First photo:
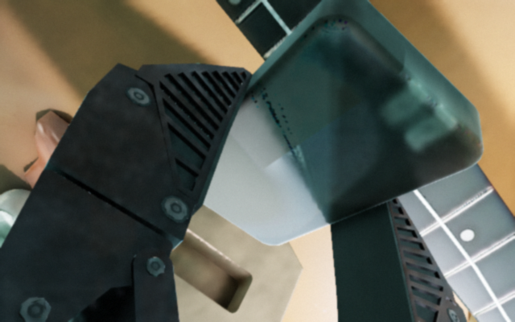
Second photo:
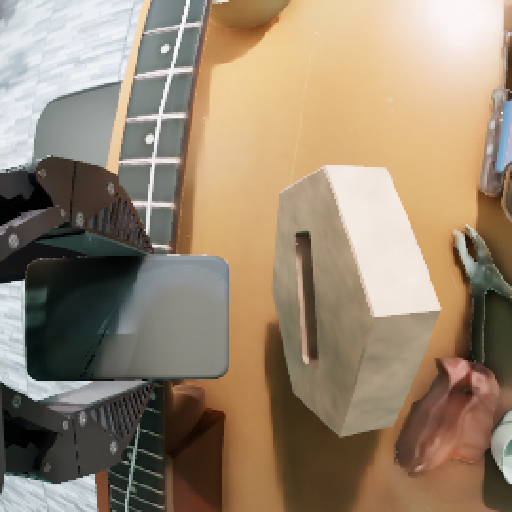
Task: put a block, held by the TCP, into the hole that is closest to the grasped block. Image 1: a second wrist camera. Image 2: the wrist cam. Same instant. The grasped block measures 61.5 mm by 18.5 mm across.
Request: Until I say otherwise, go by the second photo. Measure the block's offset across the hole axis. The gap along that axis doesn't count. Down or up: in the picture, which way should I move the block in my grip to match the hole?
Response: up
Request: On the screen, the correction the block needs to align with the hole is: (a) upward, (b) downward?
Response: (a) upward
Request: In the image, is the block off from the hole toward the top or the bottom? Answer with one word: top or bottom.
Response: bottom
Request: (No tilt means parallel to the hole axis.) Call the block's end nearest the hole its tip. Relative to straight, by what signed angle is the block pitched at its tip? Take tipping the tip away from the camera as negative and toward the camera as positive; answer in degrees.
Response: +3°
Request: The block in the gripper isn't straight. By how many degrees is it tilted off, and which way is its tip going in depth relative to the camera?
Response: 3°, tip toward the camera
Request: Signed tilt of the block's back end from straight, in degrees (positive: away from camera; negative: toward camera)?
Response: +3°
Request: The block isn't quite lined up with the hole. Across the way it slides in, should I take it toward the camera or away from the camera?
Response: toward
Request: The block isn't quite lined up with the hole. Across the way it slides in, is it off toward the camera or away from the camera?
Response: away
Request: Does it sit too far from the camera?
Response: Yes.
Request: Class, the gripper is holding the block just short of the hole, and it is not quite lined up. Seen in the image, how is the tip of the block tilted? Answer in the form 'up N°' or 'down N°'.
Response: down 7°
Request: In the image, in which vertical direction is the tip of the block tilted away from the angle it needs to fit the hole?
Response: Down
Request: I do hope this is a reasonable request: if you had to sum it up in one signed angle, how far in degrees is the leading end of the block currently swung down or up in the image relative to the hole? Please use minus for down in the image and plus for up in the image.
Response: -7°
